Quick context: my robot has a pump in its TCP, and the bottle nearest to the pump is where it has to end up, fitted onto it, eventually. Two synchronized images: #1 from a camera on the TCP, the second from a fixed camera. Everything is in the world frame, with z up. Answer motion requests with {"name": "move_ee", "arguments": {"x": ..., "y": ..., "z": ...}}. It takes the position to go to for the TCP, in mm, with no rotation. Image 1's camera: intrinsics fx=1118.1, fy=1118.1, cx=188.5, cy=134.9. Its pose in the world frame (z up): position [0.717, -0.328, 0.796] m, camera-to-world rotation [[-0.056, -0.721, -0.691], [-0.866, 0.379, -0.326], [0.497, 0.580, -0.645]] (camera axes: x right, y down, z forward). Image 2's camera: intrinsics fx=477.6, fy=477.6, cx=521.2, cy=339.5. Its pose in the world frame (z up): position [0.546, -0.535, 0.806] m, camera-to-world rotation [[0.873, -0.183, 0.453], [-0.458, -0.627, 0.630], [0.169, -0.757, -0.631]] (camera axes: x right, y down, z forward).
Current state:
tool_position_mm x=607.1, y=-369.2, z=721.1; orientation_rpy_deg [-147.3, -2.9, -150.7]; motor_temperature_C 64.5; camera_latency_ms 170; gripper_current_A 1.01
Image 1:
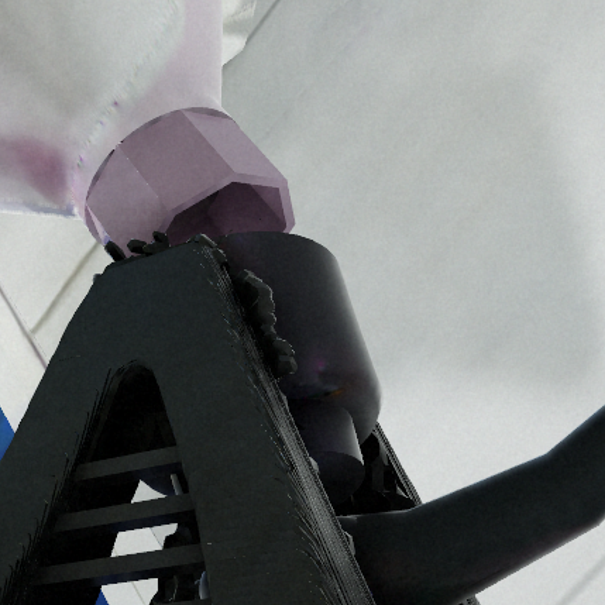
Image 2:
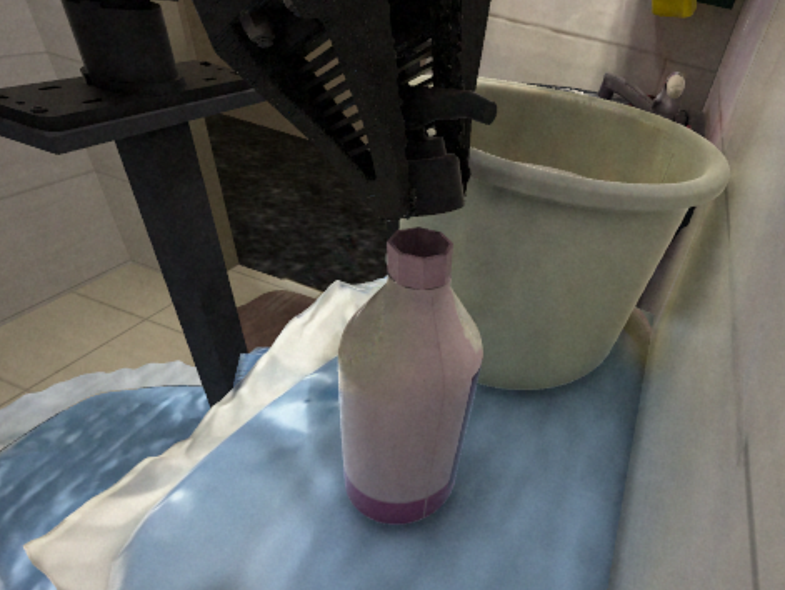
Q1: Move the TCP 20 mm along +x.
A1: {"name": "move_ee", "arguments": {"x": 627.1, "y": -369.2, "z": 721.1}}
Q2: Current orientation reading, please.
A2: [-147.3, -2.9, -150.7]
